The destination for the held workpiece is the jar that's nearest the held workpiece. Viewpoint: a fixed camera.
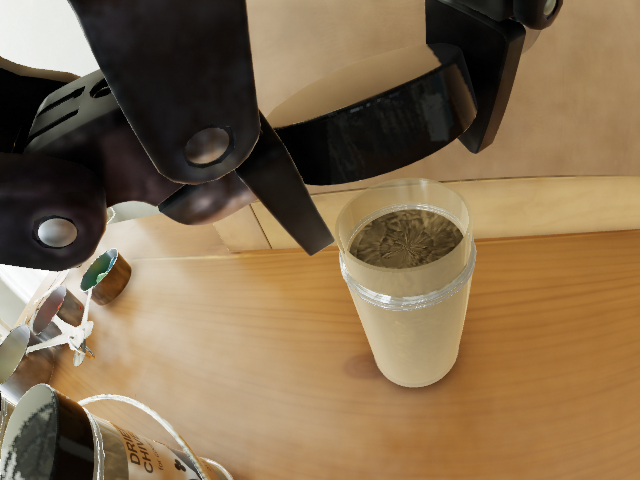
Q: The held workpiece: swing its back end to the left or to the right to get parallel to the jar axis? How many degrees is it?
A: Right, 9°
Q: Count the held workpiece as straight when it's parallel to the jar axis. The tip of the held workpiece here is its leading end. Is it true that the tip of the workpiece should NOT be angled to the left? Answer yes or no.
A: no
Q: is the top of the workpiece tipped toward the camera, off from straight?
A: no
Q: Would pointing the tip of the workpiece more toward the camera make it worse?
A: Yes
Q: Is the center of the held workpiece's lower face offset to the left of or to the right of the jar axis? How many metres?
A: Left, 0.0021 m
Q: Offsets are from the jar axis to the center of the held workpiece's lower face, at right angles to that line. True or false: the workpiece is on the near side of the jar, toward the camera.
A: True
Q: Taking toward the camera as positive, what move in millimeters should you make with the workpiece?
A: -2.1 mm
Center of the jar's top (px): (402, 217)
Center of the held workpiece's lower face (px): (377, 125)
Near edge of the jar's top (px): (411, 272)
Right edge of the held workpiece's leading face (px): (471, 96)
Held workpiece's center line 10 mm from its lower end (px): (359, 85)
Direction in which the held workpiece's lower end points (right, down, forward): [0.44, 0.69, 0.57]
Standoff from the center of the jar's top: 0.0293 m
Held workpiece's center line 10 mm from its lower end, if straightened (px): (367, 84)
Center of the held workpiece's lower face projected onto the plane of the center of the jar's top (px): (396, 222)
